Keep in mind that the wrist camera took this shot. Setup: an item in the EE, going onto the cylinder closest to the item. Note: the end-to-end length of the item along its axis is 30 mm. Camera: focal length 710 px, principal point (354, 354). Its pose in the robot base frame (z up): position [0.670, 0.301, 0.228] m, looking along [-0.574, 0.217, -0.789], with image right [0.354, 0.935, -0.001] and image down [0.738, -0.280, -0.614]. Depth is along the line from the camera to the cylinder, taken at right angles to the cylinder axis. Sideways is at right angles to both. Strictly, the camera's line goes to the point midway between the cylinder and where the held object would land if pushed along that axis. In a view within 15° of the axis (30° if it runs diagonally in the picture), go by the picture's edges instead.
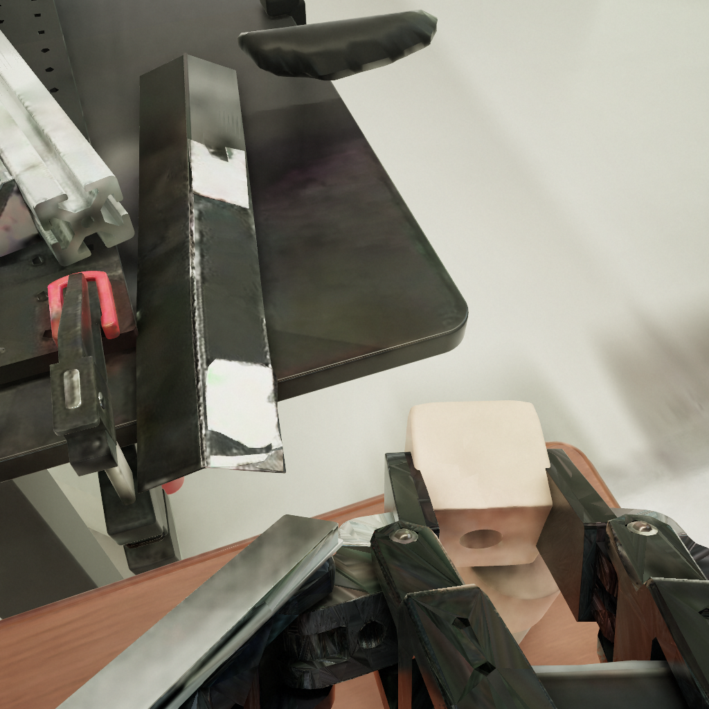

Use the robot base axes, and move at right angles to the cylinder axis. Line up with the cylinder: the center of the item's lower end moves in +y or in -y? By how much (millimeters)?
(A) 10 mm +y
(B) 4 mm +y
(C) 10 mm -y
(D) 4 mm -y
A
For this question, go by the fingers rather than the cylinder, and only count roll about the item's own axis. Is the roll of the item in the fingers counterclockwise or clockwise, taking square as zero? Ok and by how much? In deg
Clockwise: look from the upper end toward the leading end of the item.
0 degrees
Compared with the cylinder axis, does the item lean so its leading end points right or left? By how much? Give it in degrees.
1 degree right
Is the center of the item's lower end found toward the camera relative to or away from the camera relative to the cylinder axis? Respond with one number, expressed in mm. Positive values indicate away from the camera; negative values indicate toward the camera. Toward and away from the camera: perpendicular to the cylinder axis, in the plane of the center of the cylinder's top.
0
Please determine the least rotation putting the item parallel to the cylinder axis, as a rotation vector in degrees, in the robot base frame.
[1, 2, 0]
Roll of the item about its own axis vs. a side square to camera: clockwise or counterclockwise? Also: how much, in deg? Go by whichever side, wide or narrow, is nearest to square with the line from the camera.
20 degrees counterclockwise
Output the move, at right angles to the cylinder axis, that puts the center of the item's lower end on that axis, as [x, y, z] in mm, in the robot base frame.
[10.3, 10.1, 0.0]
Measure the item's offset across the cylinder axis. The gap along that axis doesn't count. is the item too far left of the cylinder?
yes
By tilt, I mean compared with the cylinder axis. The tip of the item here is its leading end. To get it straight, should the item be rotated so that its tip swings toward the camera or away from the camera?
Away from the camera
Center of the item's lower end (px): (465, 514)
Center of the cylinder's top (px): (518, 541)
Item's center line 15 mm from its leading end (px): (472, 485)
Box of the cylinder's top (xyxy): [460, 488, 577, 599]
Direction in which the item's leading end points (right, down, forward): [0.00, 0.64, 0.76]
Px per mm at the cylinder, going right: 4.2
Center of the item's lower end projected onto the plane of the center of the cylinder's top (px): (464, 518)
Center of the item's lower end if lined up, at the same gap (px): (520, 537)
